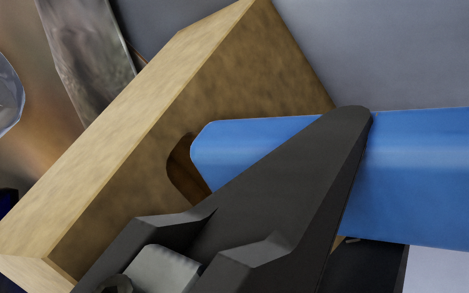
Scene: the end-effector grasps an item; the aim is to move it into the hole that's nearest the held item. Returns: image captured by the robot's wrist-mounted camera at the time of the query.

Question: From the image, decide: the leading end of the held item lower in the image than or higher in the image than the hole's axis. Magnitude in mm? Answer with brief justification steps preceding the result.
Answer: Leading end at (216, 172), hole at (212, 186)
Gap along the axis ≈ 1.6 mm
Pushed straight in, it lands at (211, 173)
Its miss has a component of 13.0 px toward the top of the picture
Scale that way ≈ 4.68 px/mm
Offset = 13.0 / 4.68 = 2.8 mm
Answer: 2.8 mm higher

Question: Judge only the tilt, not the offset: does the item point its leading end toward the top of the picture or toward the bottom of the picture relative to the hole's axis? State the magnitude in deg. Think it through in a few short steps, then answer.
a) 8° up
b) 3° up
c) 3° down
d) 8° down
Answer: Leading end at (216, 172)
30 mm back along its center line: (349, 178)
If it were straight, that would be at (339, 156)
The difference has a component of 23.9 px toward the bottom of the picture
At about 6.01 px/mm, that's 23.9 / 6.01 = 4.0 mm
Its back end leans asin(4.0 / 30) = 8° that way, so its leading end points toward the top of the picture
Answer: a

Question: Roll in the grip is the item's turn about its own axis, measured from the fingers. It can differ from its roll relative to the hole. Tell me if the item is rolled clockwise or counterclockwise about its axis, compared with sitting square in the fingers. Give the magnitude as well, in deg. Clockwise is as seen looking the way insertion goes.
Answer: 3° clockwise

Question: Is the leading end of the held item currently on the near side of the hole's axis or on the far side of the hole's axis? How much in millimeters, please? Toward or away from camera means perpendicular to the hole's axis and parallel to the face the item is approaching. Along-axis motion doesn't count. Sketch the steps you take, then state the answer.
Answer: Leading end at (216, 172), hole at (212, 186)
Gap along the axis ≈ 1.6 mm
Pushed straight in, it lands at (211, 173)
Its miss has a component of 0.7 px to the far side
Scale that way ≈ 3.46 px/mm
Offset = 0.7 / 3.46 = 0.2 mm
Answer: 0.2 mm to the far side

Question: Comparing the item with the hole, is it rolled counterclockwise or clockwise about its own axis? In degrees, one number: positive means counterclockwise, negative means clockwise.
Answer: -1

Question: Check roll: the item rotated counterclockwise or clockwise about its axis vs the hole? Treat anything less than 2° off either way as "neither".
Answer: neither

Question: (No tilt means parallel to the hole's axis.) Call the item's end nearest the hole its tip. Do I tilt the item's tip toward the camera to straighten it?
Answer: No.

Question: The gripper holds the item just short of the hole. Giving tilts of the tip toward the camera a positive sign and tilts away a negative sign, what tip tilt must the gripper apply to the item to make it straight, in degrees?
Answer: -5°
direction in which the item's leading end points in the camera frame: [-0.78, 0.00, 0.63]
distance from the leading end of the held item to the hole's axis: 2.8 mm
